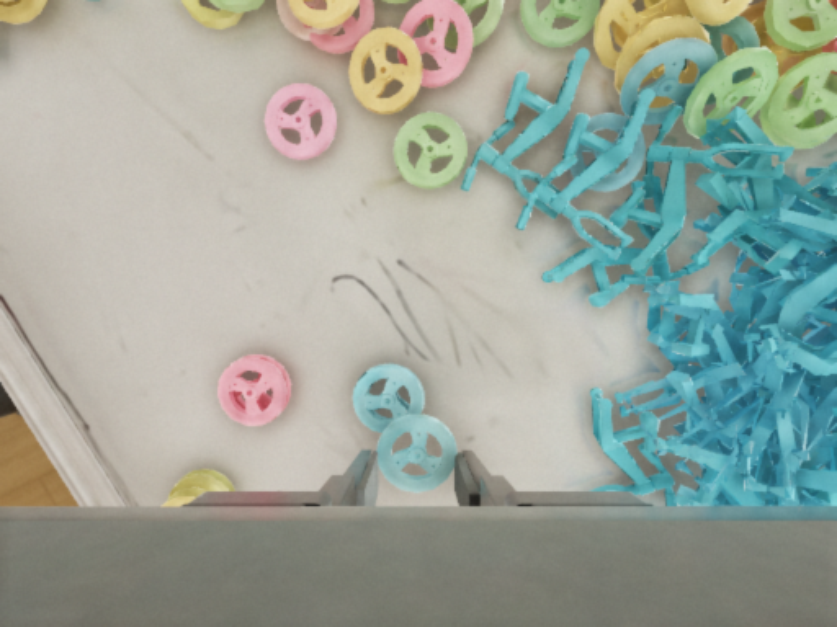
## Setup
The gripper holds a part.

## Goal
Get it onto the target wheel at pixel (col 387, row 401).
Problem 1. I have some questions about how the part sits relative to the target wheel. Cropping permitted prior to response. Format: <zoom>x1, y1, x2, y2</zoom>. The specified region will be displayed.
<zoom>310, 300, 540, 530</zoom>
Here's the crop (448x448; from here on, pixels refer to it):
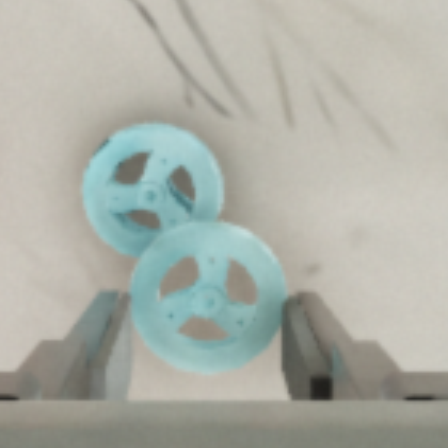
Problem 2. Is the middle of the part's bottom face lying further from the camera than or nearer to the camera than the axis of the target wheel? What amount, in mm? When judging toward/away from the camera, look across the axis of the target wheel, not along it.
further, 10.5 mm
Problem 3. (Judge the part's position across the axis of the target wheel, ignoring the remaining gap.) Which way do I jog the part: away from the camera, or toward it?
toward
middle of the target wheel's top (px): [149, 195]
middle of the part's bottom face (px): [207, 291]
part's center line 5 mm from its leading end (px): [208, 303]
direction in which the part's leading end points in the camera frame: [-0.01, -0.09, 1.00]
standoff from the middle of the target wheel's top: 14.4 mm
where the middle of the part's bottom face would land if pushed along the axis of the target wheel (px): [212, 262]
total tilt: 4°
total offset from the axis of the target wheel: 19.9 mm
